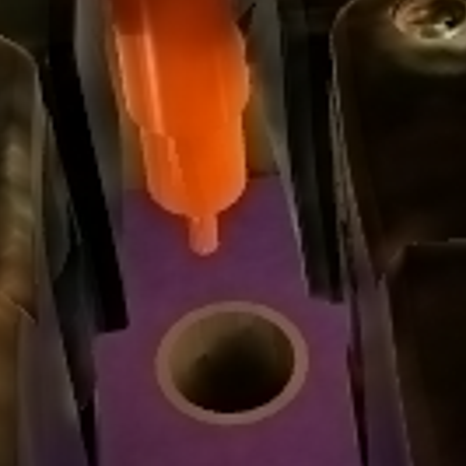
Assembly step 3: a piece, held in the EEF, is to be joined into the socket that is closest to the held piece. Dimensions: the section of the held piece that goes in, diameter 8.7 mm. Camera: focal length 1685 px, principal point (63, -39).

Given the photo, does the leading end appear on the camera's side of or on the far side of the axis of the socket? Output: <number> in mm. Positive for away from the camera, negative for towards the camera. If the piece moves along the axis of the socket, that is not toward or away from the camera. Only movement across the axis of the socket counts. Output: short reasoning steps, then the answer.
Leading end at (205, 249), socket at (231, 360)
Gap along the axis ≈ 5.1 mm
Pushed straight in, it lands at (211, 286)
Its miss has a component of 76.7 px away from the camera
Scale that way ≈ 8.76 px/mm
Offset = 76.7 / 8.76 = 8.8 mm
Answer: 8.8
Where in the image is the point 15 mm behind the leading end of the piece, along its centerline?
(188, 135)
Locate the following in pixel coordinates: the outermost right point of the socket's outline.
(294, 352)
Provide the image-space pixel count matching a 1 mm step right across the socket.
11.3
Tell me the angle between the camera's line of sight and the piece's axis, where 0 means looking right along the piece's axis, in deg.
41
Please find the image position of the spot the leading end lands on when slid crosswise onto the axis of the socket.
(226, 324)
